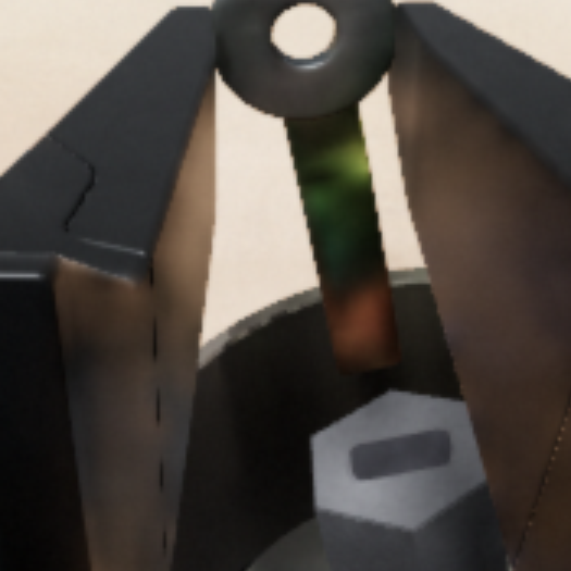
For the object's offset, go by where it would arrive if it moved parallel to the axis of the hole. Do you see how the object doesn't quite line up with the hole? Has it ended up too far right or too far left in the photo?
It's ended up too far left.
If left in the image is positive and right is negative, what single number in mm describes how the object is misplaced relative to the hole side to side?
+1.8 mm
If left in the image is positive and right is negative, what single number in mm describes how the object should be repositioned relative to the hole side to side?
-1.8 mm
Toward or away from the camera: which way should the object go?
Away from the camera
